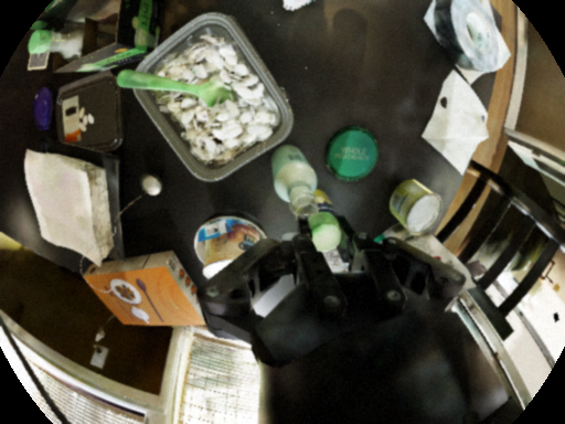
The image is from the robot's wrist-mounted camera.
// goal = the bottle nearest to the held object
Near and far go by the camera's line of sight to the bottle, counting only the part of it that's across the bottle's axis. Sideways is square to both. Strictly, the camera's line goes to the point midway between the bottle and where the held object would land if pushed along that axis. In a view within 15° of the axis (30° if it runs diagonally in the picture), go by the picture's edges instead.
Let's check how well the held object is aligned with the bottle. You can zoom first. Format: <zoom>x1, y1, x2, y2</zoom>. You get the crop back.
<zoom>280, 180, 400, 300</zoom>
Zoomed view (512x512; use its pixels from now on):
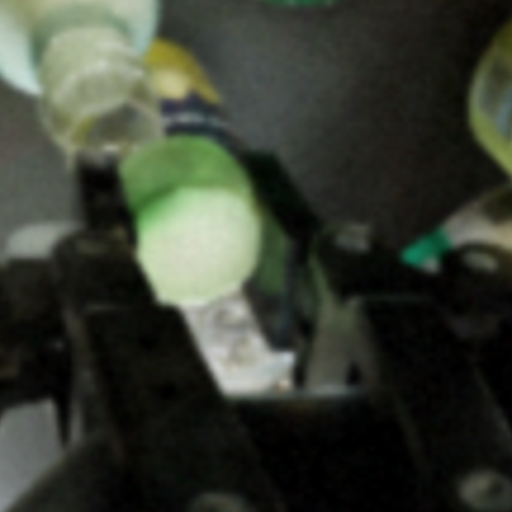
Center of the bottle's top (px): (114,143)
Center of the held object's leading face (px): (175,197)
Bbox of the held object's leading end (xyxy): [107, 134, 242, 255]
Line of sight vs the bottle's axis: 32°
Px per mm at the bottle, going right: 5.2
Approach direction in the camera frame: [-0.08, -0.50, 0.86]
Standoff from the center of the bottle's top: 15 mm
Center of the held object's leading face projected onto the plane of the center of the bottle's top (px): (157,154)
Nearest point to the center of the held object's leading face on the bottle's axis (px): (130,185)
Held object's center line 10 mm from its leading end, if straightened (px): (189,228)
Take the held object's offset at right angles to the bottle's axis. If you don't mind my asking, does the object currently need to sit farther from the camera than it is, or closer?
closer
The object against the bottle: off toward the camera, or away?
away
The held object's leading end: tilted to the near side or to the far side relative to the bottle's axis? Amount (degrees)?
7° to the far side
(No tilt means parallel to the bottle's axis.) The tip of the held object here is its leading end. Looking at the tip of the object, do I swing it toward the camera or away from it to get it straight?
Toward
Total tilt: 7°
